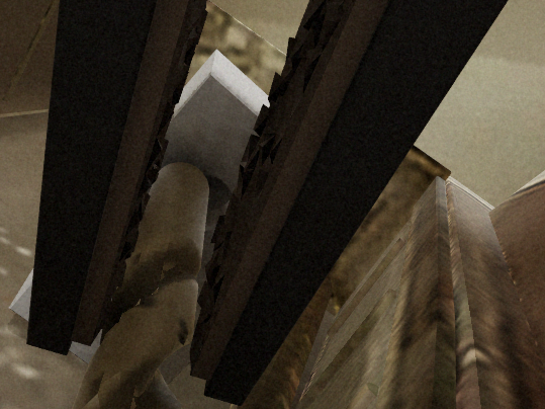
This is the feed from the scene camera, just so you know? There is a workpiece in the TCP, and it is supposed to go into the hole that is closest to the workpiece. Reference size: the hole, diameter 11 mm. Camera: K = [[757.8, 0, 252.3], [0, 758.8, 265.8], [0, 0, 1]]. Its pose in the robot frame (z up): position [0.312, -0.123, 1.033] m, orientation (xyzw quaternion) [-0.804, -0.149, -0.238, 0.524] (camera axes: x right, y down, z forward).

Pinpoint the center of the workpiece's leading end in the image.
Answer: (181, 188)

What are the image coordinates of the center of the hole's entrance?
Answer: (203, 202)

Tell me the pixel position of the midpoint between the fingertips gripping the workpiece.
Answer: (162, 282)

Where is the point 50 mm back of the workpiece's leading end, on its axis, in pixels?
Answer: (152, 310)

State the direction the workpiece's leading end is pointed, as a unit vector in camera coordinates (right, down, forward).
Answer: [-0.02, -0.39, 0.92]

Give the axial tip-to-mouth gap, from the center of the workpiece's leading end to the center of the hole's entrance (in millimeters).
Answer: 2 mm

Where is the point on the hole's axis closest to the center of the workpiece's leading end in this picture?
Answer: (203, 207)

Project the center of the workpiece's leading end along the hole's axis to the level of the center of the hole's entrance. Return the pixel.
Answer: (182, 184)

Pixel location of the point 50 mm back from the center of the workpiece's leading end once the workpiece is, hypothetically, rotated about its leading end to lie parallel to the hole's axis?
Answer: (149, 317)

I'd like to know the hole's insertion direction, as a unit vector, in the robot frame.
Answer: [0.00, 1.00, 0.00]

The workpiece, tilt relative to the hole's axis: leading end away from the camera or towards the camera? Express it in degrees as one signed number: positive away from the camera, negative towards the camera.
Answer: 1

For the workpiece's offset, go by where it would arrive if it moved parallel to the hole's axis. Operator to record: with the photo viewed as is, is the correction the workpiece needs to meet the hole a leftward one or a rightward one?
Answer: Rightward

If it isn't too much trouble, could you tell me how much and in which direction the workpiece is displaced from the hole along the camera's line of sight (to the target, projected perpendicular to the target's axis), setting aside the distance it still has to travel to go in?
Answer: 3 mm toward the camera

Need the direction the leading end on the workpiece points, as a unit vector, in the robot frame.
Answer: [0.00, 1.00, -0.02]

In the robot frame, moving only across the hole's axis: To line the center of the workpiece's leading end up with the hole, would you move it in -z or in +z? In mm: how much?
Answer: -z, 1 mm

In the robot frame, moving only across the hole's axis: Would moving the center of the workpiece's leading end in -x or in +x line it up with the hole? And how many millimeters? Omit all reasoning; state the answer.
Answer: +x, 5 mm
